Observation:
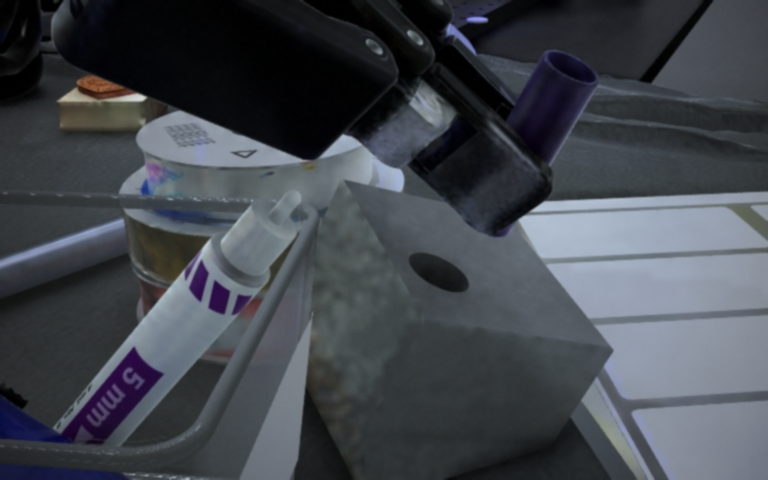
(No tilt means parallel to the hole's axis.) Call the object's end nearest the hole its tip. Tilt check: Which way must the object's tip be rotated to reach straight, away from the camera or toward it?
The tip must be rotated 10° toward the camera.
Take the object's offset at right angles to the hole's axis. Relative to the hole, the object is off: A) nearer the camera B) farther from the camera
B
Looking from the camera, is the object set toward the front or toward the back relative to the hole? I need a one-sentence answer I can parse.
It is set toward the back.
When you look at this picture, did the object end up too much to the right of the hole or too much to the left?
right
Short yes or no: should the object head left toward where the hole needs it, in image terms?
Yes
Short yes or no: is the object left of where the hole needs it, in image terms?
No
